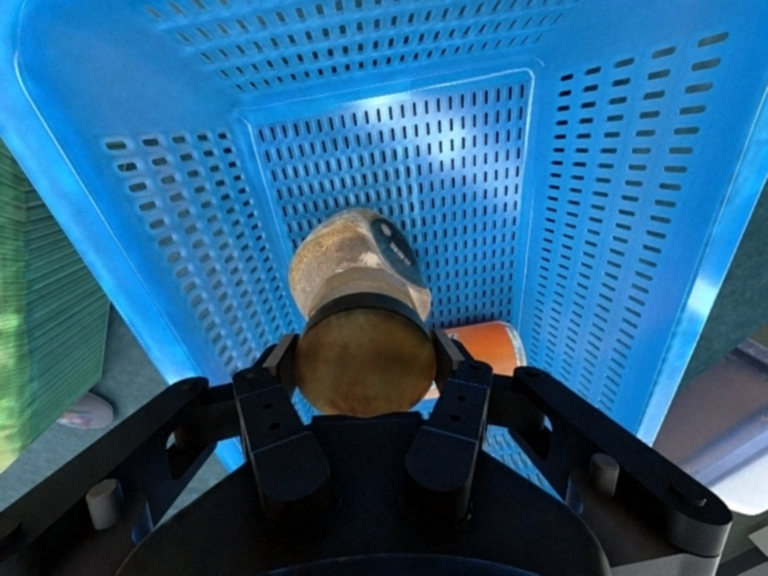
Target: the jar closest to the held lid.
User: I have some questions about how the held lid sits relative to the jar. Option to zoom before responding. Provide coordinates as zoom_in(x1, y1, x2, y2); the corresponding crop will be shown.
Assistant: zoom_in(270, 240, 480, 450)
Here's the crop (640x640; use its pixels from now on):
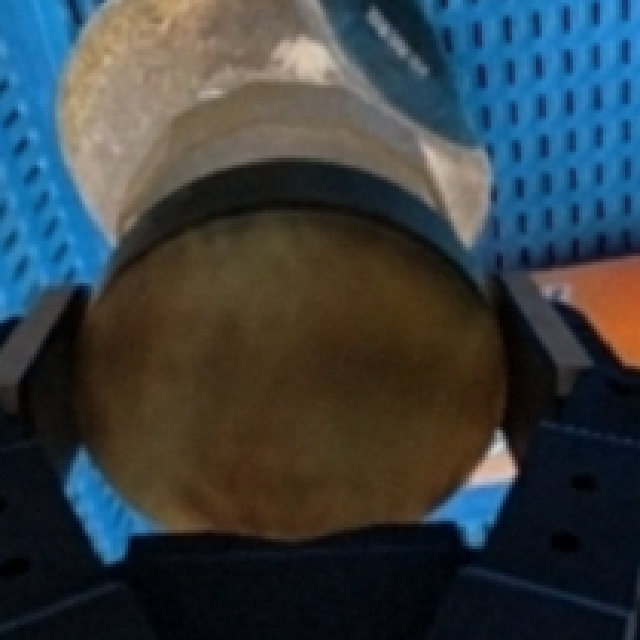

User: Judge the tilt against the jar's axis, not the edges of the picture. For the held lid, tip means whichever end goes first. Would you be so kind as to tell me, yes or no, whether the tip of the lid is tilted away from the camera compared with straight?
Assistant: Yes

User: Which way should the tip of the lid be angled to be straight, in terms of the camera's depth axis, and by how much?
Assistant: Toward the camera, 5°

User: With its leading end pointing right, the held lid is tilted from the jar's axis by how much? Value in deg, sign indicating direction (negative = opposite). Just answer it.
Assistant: 1

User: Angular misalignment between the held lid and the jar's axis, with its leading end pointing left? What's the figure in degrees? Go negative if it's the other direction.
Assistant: -1

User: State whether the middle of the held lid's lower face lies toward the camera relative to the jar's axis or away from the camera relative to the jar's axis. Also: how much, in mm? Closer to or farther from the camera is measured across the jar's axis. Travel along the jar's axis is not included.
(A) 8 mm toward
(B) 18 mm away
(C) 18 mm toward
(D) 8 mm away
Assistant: D

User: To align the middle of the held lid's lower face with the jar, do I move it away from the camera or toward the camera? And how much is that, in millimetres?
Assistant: 8 mm toward

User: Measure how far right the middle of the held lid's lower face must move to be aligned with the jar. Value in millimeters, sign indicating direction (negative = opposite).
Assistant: 0

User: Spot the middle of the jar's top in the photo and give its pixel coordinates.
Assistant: (287, 269)

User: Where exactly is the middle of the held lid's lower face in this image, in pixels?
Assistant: (291, 334)

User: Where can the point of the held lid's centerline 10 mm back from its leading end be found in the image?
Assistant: (292, 371)

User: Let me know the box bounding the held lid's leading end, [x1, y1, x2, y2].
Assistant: [92, 154, 485, 486]

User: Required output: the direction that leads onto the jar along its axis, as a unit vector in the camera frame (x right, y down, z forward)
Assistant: [-0.07, -0.46, 0.88]

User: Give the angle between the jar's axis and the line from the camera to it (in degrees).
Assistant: 35

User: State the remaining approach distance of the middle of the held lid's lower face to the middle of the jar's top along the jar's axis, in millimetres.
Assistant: 8 mm

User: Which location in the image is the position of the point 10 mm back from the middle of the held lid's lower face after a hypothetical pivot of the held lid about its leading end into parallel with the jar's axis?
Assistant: (293, 375)

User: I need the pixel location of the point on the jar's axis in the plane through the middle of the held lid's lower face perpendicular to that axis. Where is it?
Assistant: (288, 297)

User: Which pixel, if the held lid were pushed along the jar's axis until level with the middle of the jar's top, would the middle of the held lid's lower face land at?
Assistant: (291, 306)

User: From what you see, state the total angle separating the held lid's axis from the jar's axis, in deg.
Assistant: 5
